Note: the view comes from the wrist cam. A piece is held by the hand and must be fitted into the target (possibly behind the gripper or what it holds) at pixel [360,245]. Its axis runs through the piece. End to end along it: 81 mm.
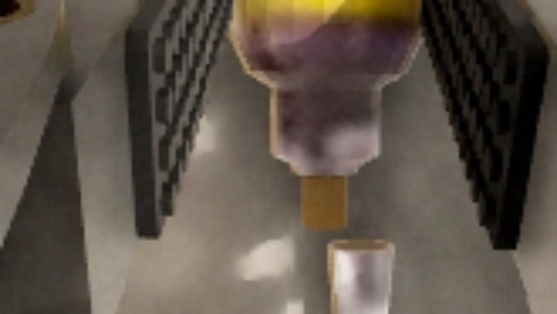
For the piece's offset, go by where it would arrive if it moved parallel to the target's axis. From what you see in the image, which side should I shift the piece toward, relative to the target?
The right
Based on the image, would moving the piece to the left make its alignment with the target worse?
Yes
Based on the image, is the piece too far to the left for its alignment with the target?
Yes
